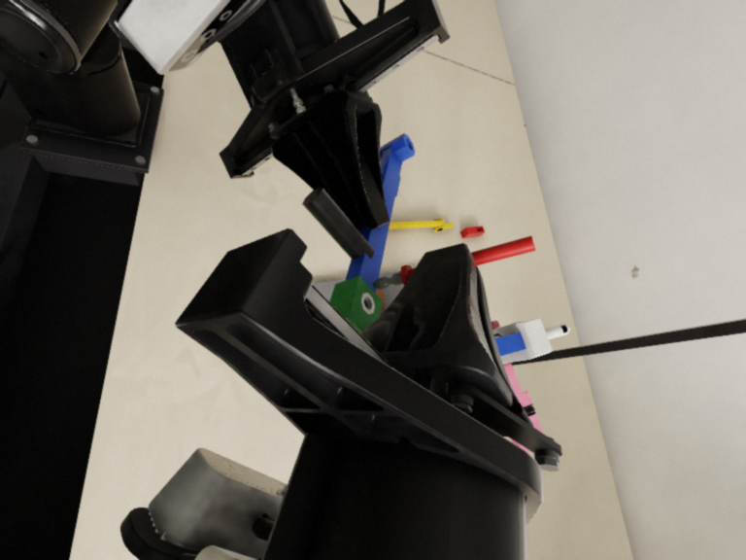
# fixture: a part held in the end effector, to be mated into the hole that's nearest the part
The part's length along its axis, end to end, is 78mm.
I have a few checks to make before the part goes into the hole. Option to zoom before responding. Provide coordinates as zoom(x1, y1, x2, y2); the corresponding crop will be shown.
zoom(300, 240, 400, 340)
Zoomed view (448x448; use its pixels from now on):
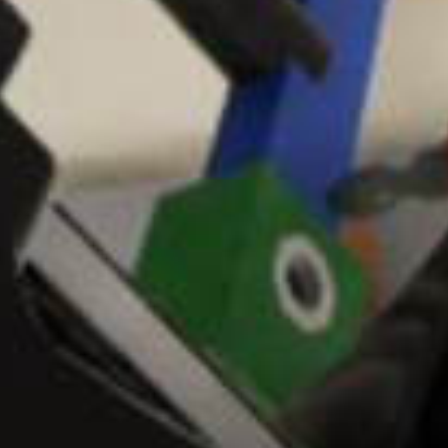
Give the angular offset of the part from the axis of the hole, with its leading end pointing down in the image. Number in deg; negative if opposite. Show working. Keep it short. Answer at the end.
Leading end at x=331, y=202
10 mm back along its center line: x=405, y=183
If it were straight, that would be at x=403, y=180
The difference has a component of 2.9 px down in the image
At about 8.8 px/mm, that's 2.9 / 8.8 = 0.3 mm
Its back end leans asin(0.3 / 10) = 2° that way, so its leading end points up in the image
So: -2
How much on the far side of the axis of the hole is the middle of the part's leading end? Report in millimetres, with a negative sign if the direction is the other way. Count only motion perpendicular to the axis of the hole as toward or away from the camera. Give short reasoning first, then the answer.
Leading end at x=331, y=202, hole at x=304, y=283
Gap along the axis ≈ 3.2 mm
Pushed straight in, it lands at x=309, y=209
Its miss has a component of 25.9 px away from the camera
Scale that way ≈ 4.69 px/mm
Offset = 25.9 / 4.69 = 5.5 mm
So: 5.5
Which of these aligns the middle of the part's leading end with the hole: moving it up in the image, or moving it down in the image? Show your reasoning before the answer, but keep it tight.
Leading end at x=331, y=202, hole at x=304, y=283
Gap along the axis ≈ 3.2 mm
Pushed straight in, it lands at x=309, y=209
Its miss has a component of 69.4 px up in the image
Scale that way ≈ 8.6 px/mm
Offset = 69.4 / 8.6 = 8.1 mm
So: Down
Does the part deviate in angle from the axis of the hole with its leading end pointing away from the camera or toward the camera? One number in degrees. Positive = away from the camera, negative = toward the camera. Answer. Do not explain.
-2
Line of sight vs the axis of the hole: 56°
